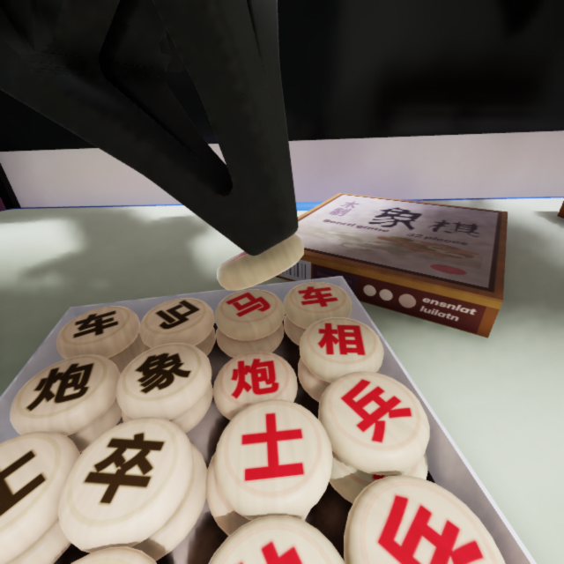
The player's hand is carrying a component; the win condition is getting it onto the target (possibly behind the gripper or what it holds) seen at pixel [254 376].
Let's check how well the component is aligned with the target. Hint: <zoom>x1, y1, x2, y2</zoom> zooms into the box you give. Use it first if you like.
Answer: <zoom>150, 170, 400, 420</zoom>
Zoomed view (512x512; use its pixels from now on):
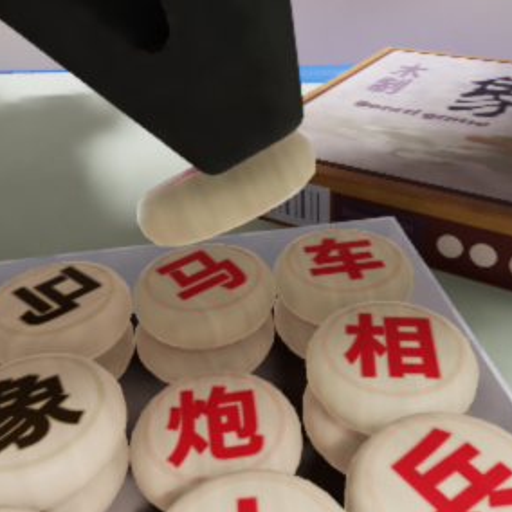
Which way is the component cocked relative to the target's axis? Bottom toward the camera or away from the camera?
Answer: Toward
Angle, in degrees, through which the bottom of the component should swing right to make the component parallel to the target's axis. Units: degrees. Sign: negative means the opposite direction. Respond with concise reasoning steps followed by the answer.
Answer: Bottom at (238, 211)
10 mm back along its center line: (208, 148)
If it were straight, that would be at (233, 147)
The difference has a component of 24.7 px left
At about 7.26 px/mm, that's 24.7 / 7.26 = 3.4 mm
Its tail end leans asin(3.4 / 10) = 20° that way, so its bottom points right
Final answer: -20
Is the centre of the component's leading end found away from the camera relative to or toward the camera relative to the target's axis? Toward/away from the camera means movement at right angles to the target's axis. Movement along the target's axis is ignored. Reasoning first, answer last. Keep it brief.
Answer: Bottom at (238, 211), target at (214, 422)
Gap along the axis ≈ 30.8 mm
Pushed straight on, it lands at (250, 371)
Its miss has a component of 46.1 px away from the camera
Scale that way ≈ 4.54 px/mm
Offset = 46.1 / 4.54 = 10.2 mm
Final answer: Away
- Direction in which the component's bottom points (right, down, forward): [0.41, 0.89, 0.20]
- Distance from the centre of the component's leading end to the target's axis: 12.1 mm
